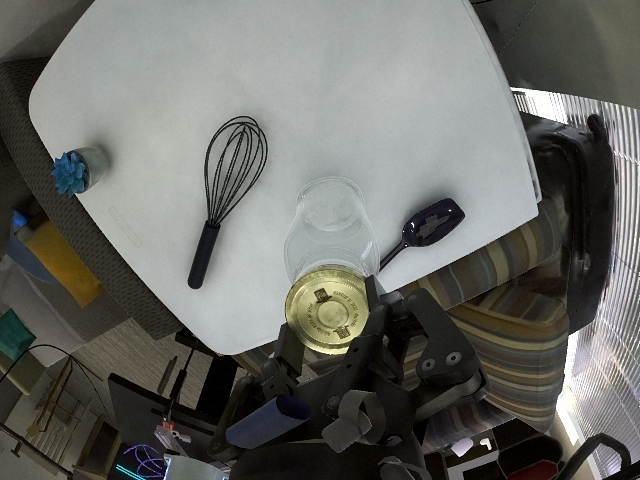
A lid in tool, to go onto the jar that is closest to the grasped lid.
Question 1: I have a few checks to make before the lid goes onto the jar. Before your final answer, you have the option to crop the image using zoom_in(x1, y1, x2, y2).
zoom_in(240, 200, 380, 340)
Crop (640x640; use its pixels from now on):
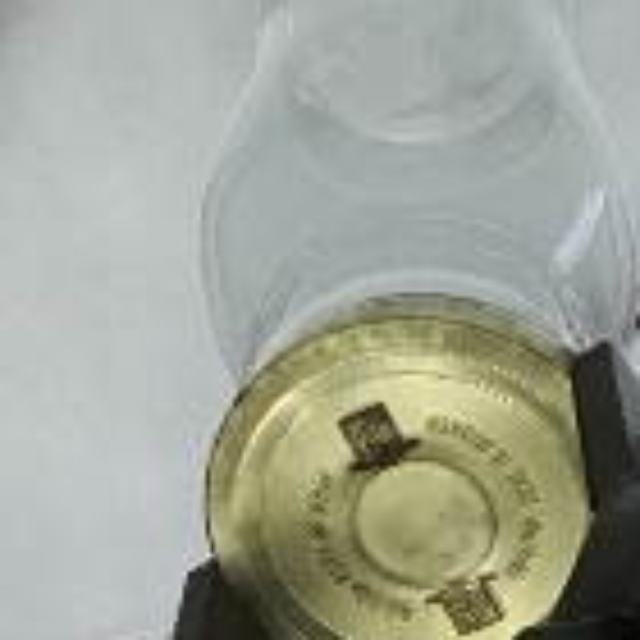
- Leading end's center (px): (427, 494)
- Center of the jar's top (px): (423, 420)
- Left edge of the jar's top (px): (241, 421)
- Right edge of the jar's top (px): (604, 415)
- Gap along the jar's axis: 18.5 mm
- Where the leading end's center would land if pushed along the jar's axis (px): (426, 420)
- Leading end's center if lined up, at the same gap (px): (423, 494)
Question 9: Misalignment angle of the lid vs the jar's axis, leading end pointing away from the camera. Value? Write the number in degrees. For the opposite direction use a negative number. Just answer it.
15
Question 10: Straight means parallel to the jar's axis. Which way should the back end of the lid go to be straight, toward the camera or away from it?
Away from the camera, by 15°.
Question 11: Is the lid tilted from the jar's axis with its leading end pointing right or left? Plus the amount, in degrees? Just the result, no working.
Right, 7°
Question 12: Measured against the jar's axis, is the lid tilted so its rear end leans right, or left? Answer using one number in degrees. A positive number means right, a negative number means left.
-7
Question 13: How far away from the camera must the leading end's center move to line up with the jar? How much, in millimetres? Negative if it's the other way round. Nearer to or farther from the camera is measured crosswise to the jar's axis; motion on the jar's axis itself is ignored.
-0.1
